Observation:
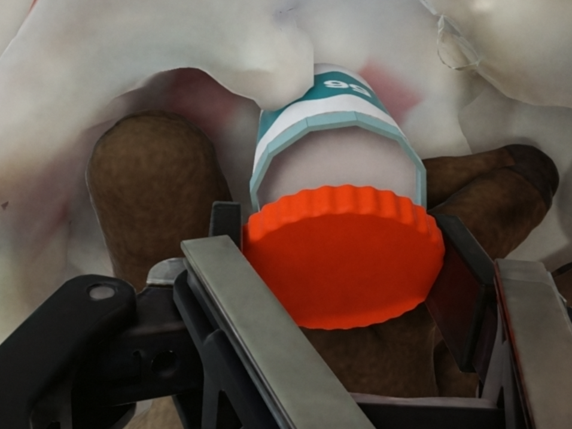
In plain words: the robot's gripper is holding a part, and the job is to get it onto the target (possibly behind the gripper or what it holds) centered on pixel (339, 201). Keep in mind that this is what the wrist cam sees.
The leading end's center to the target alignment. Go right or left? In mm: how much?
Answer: right, 3.6 mm
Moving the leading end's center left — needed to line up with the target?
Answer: no
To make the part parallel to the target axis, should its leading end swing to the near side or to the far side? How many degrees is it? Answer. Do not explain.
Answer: far side, 17°
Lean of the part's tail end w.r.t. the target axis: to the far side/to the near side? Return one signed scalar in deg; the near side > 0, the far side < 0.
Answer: -17
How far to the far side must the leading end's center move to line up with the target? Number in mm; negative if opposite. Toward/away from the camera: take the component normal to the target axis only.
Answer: -8.2
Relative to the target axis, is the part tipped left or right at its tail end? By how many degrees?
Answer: left, 6°
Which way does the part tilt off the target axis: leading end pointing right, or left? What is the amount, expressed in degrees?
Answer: right, 6°
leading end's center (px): [335, 251]
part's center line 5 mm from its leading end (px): [337, 268]
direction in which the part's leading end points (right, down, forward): [0.00, -0.75, 0.66]
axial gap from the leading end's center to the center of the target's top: 9.6 mm
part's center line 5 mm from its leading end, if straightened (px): [338, 263]
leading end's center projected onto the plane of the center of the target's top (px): [331, 230]
